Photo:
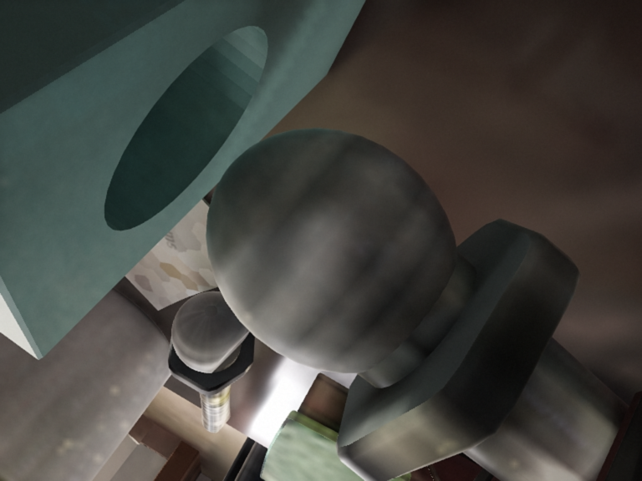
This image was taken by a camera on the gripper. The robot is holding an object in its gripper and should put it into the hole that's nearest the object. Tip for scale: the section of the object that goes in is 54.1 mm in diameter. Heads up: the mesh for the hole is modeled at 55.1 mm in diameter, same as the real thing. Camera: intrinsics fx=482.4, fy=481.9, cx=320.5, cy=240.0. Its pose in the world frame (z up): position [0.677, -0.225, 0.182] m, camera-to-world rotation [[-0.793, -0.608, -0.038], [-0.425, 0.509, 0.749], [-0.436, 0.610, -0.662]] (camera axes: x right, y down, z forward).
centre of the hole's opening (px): [193, 134]
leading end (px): [232, 168]
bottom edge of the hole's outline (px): [120, 231]
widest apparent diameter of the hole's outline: 250 px
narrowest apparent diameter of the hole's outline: 79 px
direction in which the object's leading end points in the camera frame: [-0.77, -0.64, -0.03]
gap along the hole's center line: 10.5 mm
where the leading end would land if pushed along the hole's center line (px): [197, 141]
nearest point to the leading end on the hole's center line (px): [230, 162]

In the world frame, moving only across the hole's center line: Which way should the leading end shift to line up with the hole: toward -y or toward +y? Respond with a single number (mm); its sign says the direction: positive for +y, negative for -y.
-4.5

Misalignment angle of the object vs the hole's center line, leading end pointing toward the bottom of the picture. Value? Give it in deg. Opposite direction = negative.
-2

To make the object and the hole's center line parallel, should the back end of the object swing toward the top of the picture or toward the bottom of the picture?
up

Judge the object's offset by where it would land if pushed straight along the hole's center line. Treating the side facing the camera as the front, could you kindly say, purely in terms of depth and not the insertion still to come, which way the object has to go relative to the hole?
Toward the front

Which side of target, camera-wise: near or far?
Far.

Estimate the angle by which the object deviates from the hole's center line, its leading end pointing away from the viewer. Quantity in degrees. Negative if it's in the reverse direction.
1

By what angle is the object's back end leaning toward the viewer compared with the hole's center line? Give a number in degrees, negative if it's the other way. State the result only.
1

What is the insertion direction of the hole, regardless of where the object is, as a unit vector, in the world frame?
[1.00, 0.00, 0.00]

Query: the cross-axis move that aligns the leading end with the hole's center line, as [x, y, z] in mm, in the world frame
[0.0, -4.5, 3.1]

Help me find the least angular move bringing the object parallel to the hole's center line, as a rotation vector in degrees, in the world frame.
[0, -2, 1]
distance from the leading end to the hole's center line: 5.5 mm
